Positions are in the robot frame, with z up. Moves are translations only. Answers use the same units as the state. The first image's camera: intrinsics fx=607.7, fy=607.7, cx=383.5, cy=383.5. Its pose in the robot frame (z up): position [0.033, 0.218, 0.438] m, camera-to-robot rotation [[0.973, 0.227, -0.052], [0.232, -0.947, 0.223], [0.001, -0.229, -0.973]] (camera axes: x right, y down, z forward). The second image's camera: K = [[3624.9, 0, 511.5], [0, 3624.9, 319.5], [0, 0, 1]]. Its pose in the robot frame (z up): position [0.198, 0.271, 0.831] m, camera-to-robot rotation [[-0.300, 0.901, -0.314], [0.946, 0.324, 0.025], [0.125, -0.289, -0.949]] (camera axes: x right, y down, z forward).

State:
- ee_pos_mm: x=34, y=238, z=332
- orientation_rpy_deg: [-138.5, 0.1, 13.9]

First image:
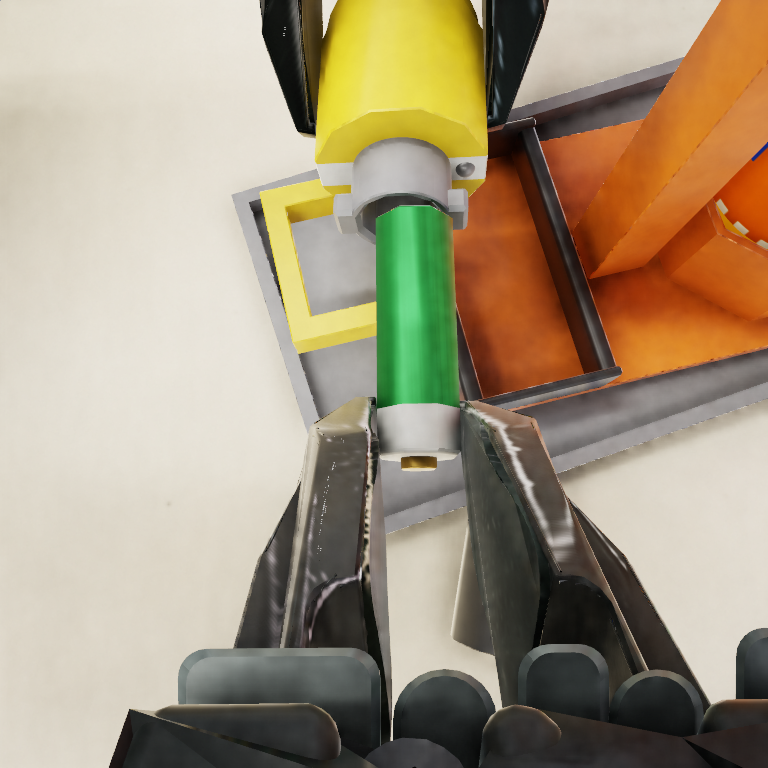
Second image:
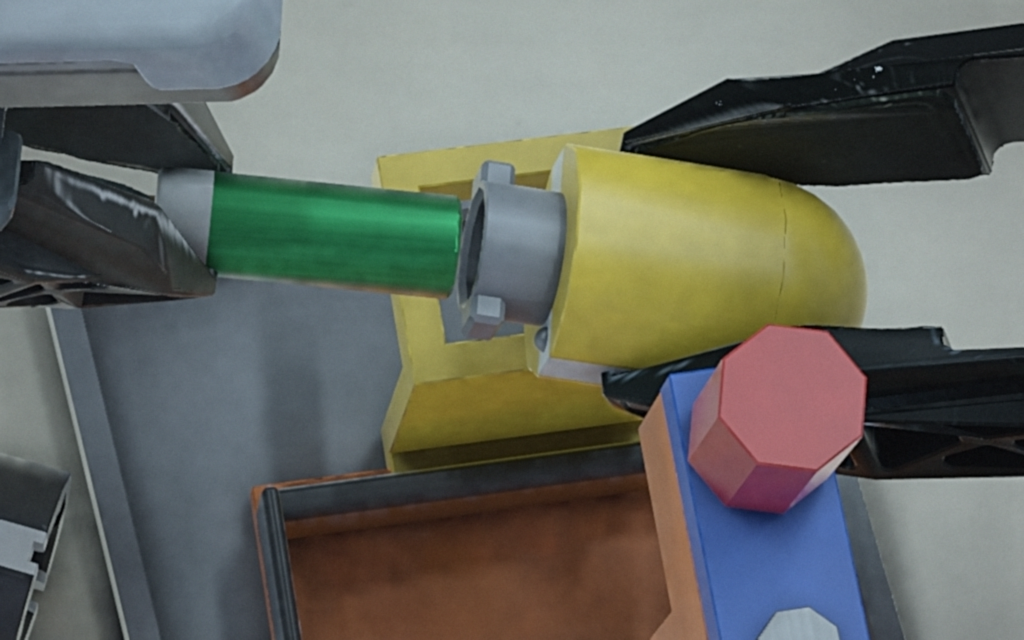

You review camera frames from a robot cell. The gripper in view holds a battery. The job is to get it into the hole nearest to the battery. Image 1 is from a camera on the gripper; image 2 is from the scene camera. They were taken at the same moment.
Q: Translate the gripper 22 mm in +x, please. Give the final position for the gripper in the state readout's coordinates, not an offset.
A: x=56, y=238, z=332
